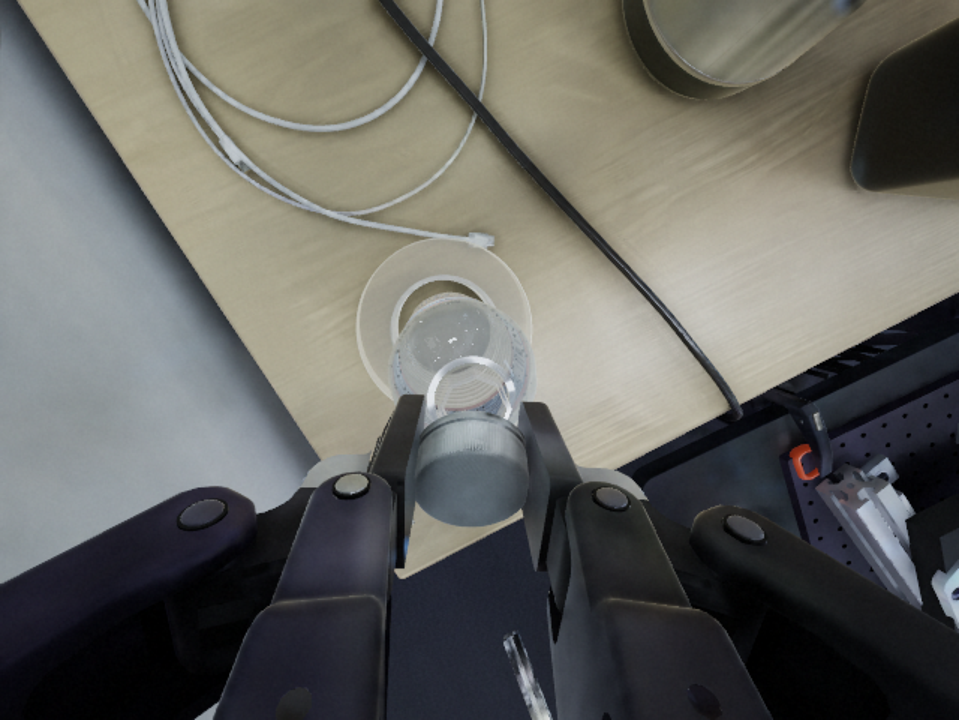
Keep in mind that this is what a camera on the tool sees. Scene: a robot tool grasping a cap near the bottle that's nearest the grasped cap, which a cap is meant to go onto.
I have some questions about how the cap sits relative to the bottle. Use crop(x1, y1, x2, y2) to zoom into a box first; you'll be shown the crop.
crop(310, 350, 560, 600)
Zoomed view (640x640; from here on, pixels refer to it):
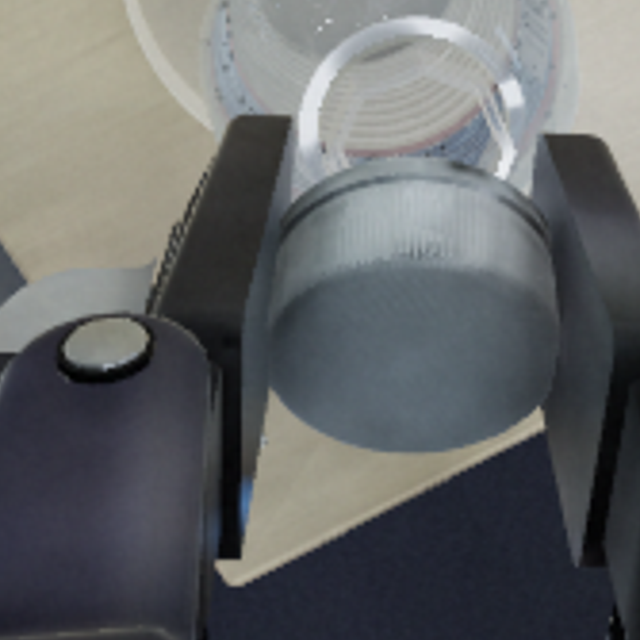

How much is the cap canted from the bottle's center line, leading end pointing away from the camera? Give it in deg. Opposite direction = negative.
-19

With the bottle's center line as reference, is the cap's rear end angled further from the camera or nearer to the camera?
Further

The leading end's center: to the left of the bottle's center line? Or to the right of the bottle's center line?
Left

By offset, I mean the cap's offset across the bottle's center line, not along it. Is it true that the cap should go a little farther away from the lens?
No

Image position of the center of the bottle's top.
[422, 155]

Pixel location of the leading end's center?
[413, 265]

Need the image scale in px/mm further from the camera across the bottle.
7.6

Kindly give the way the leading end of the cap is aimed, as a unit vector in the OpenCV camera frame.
[-0.02, -0.53, 0.85]

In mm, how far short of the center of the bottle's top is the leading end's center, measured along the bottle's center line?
24 mm

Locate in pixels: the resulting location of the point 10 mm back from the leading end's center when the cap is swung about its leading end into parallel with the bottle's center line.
[424, 314]

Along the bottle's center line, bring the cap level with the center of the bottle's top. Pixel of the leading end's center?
[393, 180]

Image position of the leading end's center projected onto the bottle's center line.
[448, 234]

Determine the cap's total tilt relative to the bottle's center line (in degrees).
21 degrees
